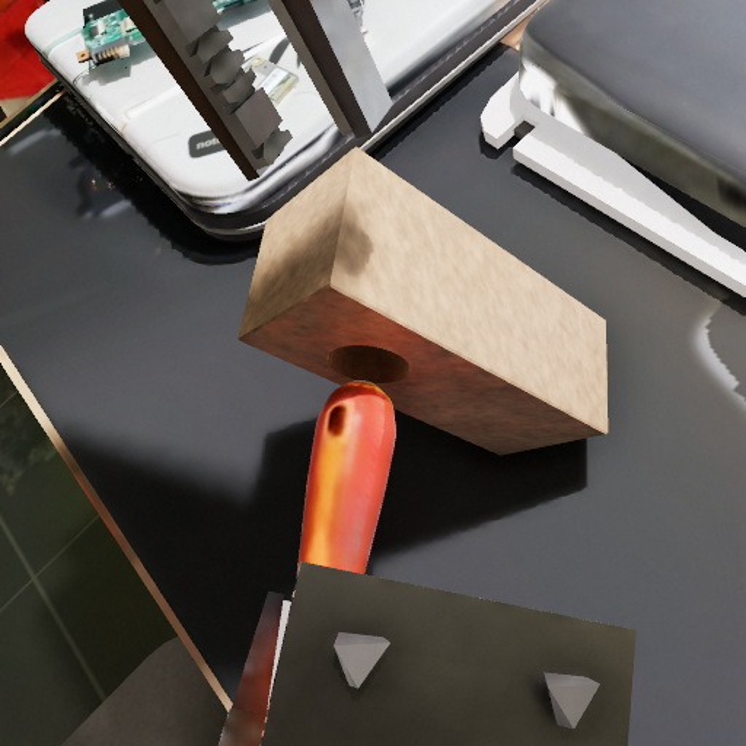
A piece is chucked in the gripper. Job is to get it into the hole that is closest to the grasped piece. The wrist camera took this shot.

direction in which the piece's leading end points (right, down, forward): [0.16, -0.90, 0.41]
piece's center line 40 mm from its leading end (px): (337, 536)
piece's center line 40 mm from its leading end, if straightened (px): (341, 536)
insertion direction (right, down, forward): [0.13, -0.90, 0.42]
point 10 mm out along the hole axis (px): (363, 400)
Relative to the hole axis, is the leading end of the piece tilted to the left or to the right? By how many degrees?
right, 1.5 degrees
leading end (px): (364, 386)
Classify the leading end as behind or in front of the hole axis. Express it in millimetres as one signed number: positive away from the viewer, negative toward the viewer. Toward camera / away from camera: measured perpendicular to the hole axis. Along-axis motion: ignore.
4.2
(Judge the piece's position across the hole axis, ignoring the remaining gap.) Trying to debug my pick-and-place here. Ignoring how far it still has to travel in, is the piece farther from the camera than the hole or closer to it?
Farther
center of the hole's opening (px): (368, 365)
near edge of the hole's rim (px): (371, 346)
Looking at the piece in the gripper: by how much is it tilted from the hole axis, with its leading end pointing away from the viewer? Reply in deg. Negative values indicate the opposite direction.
-0.4
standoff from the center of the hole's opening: 4.4 mm
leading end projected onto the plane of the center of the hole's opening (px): (366, 371)
